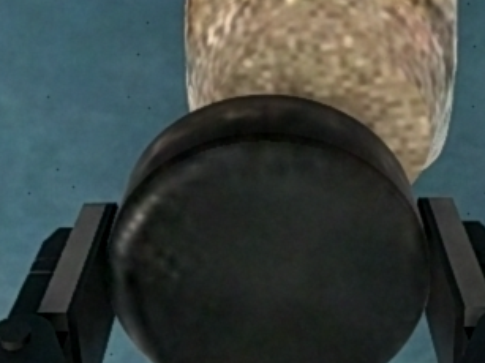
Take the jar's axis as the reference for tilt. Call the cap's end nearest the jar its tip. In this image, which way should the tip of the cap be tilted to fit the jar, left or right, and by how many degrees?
Right, 3 degrees
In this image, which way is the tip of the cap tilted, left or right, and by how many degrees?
Left, 3 degrees
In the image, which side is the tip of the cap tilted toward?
Left
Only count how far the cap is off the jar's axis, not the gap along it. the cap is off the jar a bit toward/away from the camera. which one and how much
away, 8 mm
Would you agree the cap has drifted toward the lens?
No
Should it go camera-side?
Yes.
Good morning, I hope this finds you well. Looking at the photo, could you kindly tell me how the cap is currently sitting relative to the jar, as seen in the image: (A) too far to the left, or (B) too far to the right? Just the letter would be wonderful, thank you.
A
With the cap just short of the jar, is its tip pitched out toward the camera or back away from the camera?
Back away from the camera
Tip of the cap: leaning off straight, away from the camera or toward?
Away
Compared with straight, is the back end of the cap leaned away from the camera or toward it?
Toward the camera
